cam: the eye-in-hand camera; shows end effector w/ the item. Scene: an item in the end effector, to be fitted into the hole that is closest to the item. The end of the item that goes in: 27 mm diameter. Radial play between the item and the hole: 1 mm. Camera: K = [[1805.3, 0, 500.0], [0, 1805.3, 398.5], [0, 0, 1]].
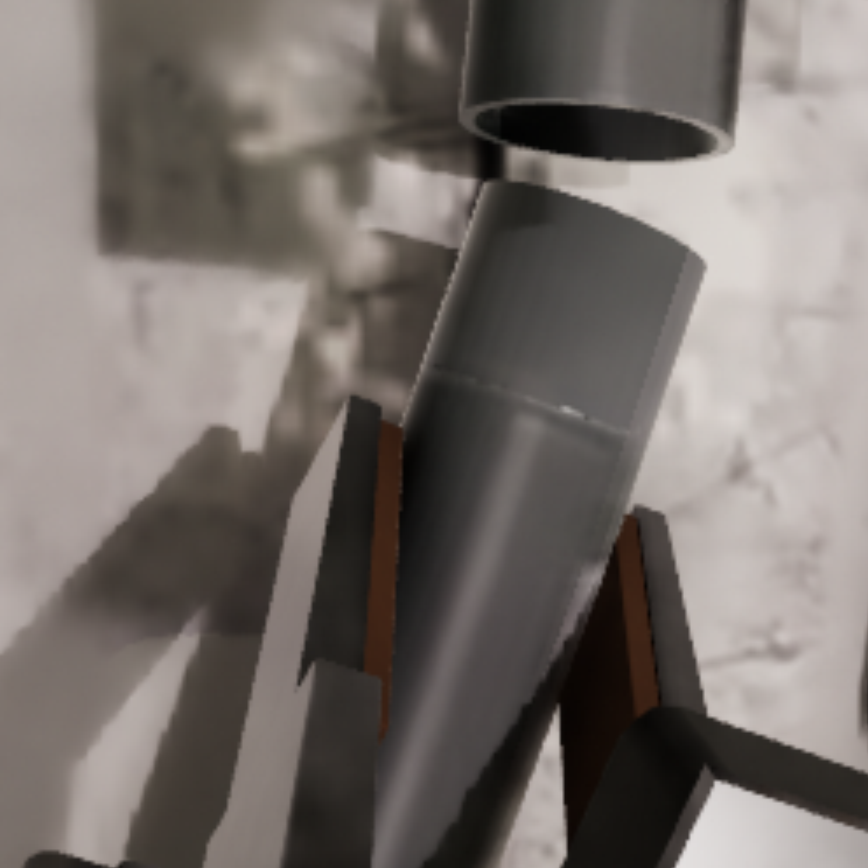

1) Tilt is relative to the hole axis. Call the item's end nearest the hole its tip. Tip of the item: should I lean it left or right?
Left.

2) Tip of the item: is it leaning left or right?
Right.

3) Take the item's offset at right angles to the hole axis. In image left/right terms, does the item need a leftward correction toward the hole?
Yes

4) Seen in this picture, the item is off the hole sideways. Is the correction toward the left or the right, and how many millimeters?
Toward the left, 1.0 mm

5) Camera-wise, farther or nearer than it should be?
Nearer

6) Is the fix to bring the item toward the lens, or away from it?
Away from the lens, 10.8 mm.

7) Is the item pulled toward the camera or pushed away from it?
pulled

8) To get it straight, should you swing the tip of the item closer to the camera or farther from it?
closer

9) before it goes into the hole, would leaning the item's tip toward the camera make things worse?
no

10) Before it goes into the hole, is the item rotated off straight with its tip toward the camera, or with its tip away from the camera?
It's rotated with its tip away from the camera.
